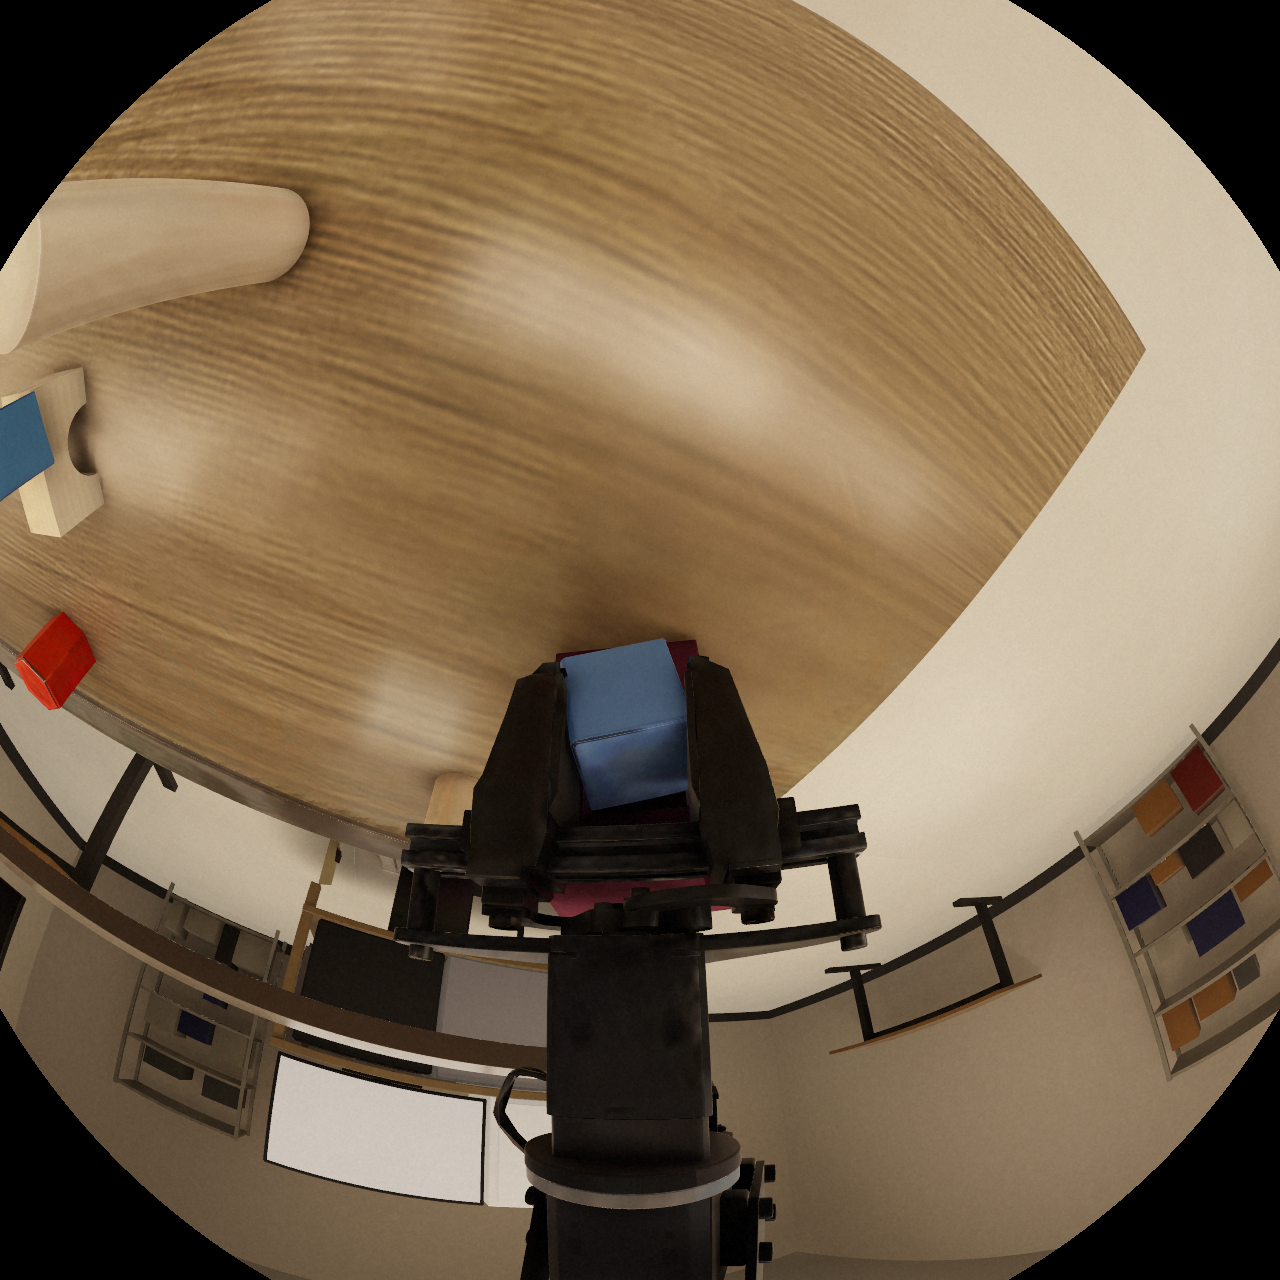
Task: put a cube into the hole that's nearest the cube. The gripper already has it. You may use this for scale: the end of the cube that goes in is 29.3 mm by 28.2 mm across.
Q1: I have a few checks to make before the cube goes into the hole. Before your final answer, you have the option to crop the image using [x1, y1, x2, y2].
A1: [560, 640, 780, 860]
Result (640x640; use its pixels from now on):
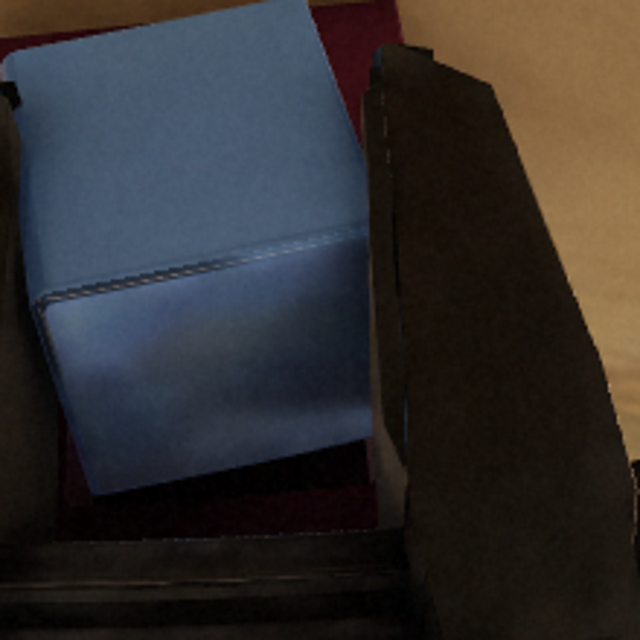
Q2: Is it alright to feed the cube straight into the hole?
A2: No. Turn the cube 8.6° clockwise, as seen from its tail end. Then guide it straight in.
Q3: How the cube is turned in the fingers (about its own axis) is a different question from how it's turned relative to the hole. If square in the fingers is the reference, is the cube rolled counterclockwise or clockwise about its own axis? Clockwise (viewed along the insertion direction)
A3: Counterclockwise
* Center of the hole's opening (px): (214, 370)
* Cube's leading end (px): (215, 347)
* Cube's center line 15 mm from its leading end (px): (196, 247)
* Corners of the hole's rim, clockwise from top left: (73, 268), (346, 243), (376, 483), (64, 509)
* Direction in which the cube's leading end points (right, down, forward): [0.10, 0.76, 0.64]
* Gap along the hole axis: 3.5 mm
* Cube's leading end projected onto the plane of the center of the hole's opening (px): (218, 369)
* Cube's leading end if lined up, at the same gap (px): (210, 349)
